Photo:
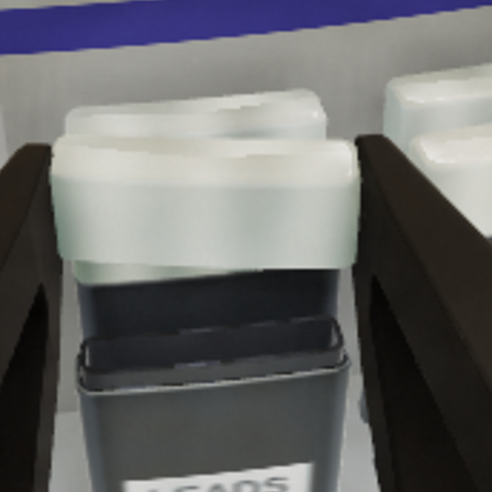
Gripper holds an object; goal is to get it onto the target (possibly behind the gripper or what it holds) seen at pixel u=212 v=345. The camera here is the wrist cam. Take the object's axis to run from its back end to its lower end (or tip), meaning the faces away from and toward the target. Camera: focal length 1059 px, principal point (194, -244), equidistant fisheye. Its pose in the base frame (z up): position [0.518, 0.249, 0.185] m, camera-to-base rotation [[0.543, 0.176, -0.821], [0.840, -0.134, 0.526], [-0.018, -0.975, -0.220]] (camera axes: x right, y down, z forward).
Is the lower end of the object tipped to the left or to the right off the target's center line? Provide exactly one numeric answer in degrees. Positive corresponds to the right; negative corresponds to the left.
1
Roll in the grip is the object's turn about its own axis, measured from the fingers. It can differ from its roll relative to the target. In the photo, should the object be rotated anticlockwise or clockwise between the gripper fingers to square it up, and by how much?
It should be rotated 6° anticlockwise between the fingers.
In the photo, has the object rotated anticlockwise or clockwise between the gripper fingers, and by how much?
It has rotated 6° clockwise between the fingers.
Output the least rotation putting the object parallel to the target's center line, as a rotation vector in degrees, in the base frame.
[-2, -1, 0]
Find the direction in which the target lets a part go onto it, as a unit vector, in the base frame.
[0.00, 0.00, -1.00]
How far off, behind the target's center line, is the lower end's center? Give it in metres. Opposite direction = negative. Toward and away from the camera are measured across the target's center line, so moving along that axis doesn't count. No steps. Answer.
-0.0001
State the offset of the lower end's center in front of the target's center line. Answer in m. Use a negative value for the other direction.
0.0001
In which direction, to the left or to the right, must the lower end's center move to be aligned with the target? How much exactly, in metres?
right, 0.0006 m
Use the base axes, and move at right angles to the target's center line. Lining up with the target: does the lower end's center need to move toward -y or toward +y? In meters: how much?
+y, 0.0005 m
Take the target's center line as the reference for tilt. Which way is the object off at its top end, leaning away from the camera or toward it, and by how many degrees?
Toward the camera, 2°
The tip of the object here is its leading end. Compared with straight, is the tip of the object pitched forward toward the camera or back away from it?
The tip is pitched back away from the camera.
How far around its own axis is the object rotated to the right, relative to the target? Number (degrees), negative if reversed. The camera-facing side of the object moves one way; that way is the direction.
-12
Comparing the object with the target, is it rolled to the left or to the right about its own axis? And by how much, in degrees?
left, 12°
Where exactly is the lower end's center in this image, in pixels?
(205, 244)
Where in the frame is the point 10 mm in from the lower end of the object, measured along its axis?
(202, 172)
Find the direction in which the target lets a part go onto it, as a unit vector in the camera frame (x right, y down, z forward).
[0.02, 0.98, 0.22]
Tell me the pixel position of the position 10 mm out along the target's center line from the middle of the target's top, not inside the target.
(211, 283)
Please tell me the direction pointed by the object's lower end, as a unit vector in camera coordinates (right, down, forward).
[0.03, 0.97, 0.25]
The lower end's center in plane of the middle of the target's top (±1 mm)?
no
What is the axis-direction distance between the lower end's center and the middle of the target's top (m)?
0.0159 m
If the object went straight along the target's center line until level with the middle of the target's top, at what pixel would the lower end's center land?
(207, 346)
